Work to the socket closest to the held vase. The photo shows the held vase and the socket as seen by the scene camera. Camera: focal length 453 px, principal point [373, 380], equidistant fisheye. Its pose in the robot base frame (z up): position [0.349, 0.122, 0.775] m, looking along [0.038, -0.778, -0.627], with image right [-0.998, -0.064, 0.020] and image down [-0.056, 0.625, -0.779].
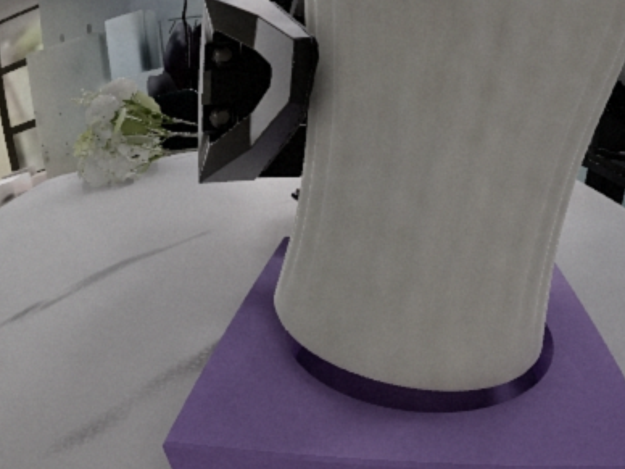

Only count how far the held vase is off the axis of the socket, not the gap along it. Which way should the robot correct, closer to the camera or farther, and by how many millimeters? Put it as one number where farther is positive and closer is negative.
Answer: +2 mm
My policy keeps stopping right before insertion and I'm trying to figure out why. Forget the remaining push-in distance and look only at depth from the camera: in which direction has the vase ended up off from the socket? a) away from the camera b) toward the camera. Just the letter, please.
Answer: b
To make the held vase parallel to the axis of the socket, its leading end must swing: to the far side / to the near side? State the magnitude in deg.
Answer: 3° to the far side
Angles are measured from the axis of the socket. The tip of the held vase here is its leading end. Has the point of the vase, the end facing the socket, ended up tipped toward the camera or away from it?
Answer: Toward the camera
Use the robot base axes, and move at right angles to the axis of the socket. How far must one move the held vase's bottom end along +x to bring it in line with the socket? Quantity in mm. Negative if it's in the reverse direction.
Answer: -3
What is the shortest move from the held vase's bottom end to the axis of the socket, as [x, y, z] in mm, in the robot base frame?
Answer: [-3.4, -1.9, 0.0]
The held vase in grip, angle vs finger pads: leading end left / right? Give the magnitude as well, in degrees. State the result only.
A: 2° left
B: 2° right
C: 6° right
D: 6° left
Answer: A
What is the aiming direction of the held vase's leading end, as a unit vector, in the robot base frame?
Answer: [0.11, 0.05, -0.99]
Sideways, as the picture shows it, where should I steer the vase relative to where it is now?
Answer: Further right
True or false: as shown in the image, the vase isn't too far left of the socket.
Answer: False
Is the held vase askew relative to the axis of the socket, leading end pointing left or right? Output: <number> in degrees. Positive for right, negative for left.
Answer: -6
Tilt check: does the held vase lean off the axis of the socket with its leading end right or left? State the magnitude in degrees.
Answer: 6° left
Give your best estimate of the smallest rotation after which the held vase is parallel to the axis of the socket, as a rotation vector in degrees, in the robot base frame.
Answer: [-3, 7, 0]
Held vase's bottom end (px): [410, 308]
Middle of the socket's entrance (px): [421, 320]
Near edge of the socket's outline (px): [414, 411]
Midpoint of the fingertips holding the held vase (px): [469, 89]
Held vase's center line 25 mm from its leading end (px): [427, 227]
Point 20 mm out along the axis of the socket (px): [426, 259]
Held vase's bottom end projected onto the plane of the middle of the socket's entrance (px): [409, 323]
